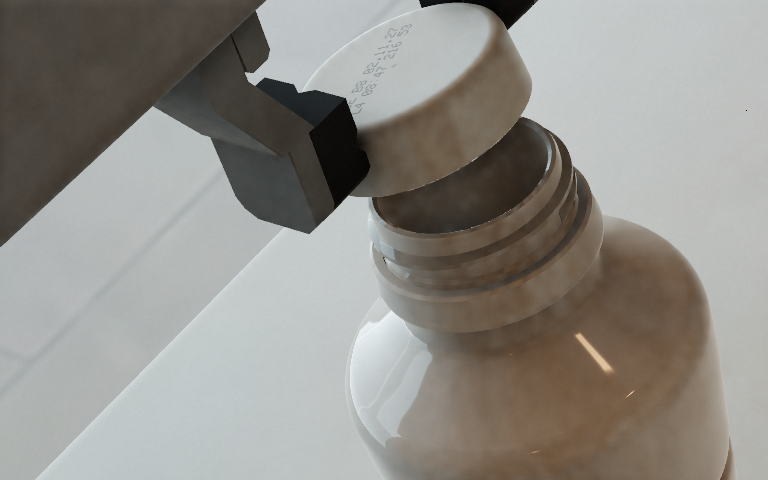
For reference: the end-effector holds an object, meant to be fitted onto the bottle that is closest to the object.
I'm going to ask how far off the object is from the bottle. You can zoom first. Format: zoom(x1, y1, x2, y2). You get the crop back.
zoom(270, 70, 680, 480)
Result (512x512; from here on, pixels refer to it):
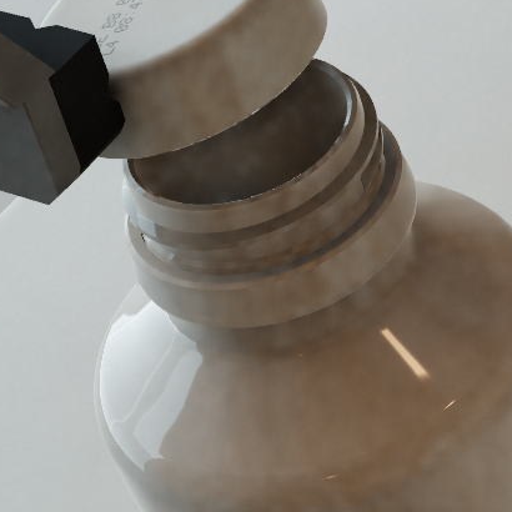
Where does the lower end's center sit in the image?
(196, 71)
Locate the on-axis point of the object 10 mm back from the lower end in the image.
(165, 11)
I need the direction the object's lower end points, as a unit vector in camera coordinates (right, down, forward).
[0.42, 0.77, 0.48]
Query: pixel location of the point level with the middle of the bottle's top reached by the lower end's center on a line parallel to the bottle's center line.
(209, 106)
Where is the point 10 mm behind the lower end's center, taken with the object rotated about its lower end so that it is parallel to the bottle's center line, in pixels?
(174, 12)
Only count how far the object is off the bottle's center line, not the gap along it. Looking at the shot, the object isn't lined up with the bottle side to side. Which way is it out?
Left
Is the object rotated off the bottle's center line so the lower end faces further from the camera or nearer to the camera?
nearer
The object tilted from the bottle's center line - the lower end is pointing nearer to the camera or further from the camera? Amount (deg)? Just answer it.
nearer, 7 degrees
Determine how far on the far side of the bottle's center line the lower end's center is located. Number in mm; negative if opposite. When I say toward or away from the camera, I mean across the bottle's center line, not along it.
7.2
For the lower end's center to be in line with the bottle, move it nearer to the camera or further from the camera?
nearer
